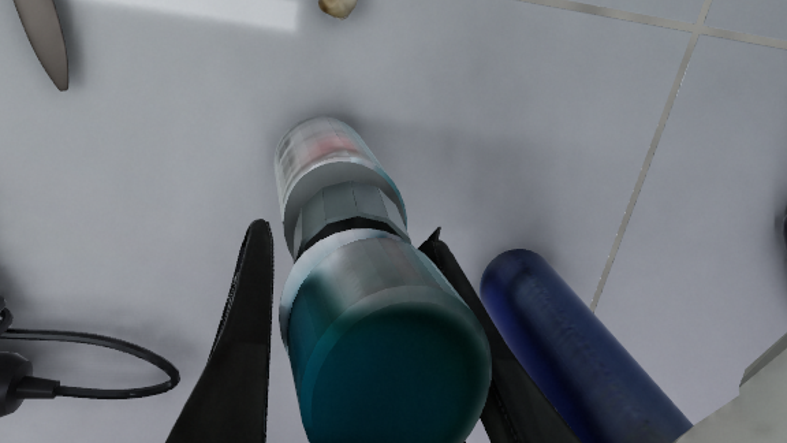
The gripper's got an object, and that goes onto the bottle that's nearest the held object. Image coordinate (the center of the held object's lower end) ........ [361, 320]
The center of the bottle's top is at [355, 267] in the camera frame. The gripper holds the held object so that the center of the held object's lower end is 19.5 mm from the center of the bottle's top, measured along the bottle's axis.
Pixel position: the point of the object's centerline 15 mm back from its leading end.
[377, 367]
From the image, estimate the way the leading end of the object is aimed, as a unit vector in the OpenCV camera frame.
[-0.22, -0.30, 0.93]
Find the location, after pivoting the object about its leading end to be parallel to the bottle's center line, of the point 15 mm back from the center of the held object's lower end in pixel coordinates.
[370, 372]
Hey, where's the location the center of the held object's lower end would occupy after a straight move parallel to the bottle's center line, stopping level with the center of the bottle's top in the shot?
[352, 271]
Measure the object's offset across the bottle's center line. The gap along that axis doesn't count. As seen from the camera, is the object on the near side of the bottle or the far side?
far
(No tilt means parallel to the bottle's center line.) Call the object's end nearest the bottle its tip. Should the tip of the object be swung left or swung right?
It should be swung right.
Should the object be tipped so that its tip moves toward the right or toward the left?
Its tip should move toward the right.
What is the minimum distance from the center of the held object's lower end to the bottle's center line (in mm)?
1.3
